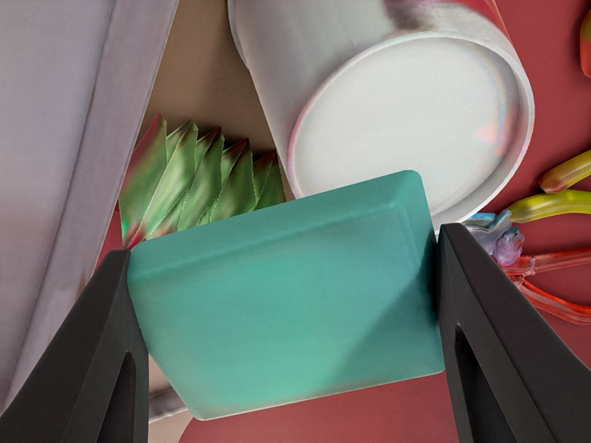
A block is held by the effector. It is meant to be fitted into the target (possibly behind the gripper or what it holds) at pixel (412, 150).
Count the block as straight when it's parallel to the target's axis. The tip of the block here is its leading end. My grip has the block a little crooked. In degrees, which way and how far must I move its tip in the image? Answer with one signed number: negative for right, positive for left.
6°
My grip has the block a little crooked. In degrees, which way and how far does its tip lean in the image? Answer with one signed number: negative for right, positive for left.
-6°
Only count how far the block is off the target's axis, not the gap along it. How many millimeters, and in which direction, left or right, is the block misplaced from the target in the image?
27.7 mm, left
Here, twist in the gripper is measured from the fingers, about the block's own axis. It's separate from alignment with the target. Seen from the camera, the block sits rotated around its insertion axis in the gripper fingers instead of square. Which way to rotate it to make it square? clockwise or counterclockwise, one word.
clockwise
